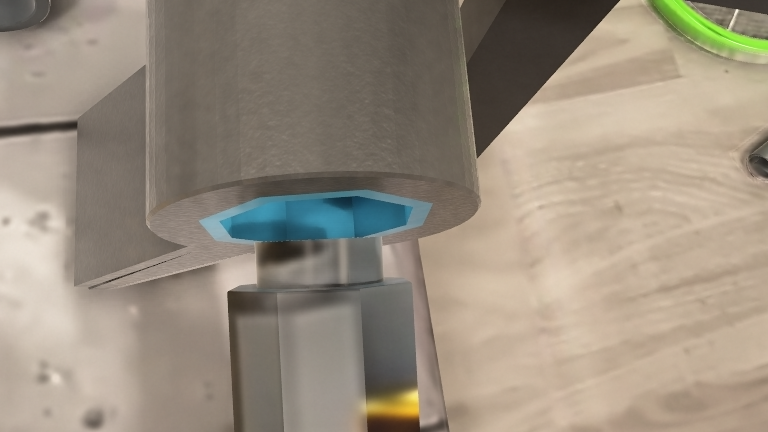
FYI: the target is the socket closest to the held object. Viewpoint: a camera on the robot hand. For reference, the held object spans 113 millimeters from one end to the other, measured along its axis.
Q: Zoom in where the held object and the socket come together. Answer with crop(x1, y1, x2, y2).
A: crop(80, 42, 470, 432)
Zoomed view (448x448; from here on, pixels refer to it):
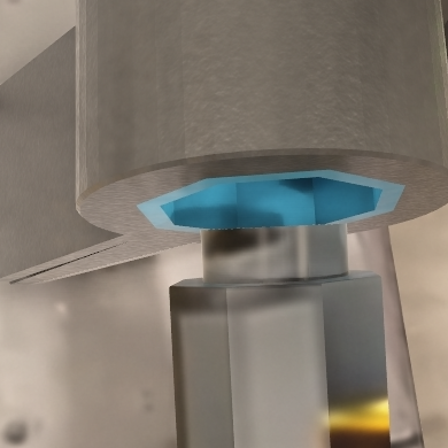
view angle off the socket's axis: 77°

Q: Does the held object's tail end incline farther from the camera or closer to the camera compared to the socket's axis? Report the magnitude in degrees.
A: farther, 13°

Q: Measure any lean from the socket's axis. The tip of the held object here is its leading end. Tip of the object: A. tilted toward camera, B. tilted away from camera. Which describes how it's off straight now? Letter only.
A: A
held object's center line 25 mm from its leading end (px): (282, 394)
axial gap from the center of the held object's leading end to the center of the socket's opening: 3 mm
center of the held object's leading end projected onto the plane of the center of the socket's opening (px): (272, 208)

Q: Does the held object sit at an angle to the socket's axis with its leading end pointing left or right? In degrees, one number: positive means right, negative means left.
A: 0
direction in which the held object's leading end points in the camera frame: [-0.05, -1.00, 0.01]
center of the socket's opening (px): (273, 208)
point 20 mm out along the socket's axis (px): (281, 344)
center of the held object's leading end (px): (273, 225)
